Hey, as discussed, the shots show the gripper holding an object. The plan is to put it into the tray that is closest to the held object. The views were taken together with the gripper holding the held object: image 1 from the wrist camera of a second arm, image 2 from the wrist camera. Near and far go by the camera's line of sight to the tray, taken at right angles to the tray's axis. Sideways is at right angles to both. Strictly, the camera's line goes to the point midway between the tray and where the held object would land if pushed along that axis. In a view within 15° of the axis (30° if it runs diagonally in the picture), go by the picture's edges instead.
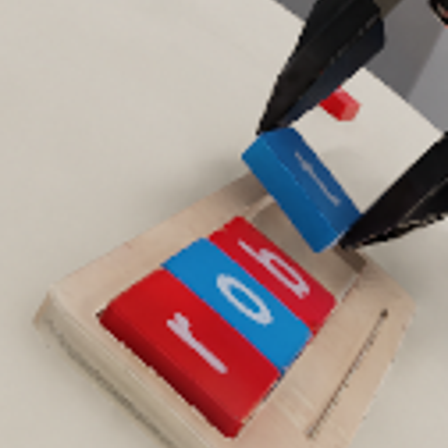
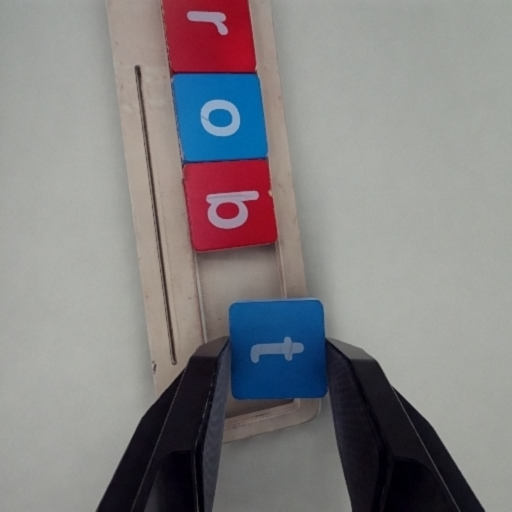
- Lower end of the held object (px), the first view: [294, 197]
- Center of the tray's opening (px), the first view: [304, 243]
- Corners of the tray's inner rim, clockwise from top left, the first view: [226, 224], [281, 186], [368, 261], [330, 315]
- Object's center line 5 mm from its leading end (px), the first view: [305, 186]
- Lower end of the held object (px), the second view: [276, 343]
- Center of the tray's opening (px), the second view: [247, 331]
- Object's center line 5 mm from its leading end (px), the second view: [277, 346]
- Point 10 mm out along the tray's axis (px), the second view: [252, 338]
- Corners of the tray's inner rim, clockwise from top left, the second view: [192, 249], [278, 239], [300, 408], [215, 429]
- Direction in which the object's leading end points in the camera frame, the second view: [0.04, 0.06, 1.00]
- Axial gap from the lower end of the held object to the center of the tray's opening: 8 mm
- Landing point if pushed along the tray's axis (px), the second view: [271, 337]
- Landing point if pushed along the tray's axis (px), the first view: [282, 220]
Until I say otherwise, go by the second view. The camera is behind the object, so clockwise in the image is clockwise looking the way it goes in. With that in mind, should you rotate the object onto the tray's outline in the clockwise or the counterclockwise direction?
Rotate it in the counterclockwise direction.
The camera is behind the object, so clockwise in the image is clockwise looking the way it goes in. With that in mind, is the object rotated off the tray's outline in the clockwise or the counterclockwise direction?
It's rotated off in the clockwise direction.
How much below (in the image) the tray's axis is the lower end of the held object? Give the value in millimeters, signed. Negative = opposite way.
3
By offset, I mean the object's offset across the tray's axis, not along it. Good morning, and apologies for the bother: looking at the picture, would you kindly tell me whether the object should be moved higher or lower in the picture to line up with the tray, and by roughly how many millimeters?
Higher, by 3 mm
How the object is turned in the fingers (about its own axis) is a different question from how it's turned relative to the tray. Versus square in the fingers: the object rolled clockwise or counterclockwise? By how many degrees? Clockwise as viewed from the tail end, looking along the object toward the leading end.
3.5 degrees counterclockwise
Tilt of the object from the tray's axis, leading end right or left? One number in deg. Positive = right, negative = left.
13.8
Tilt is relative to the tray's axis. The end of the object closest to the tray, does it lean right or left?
It leans right.
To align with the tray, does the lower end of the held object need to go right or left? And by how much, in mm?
9 mm left
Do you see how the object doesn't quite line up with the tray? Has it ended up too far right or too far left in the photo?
It's ended up too far right.
